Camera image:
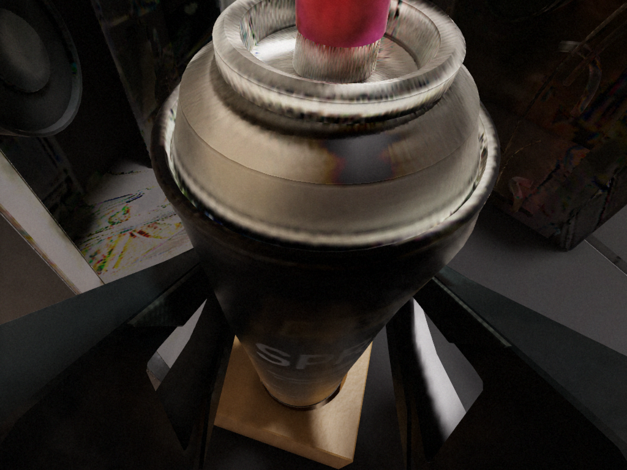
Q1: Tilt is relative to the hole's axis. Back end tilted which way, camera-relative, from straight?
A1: Toward the camera.
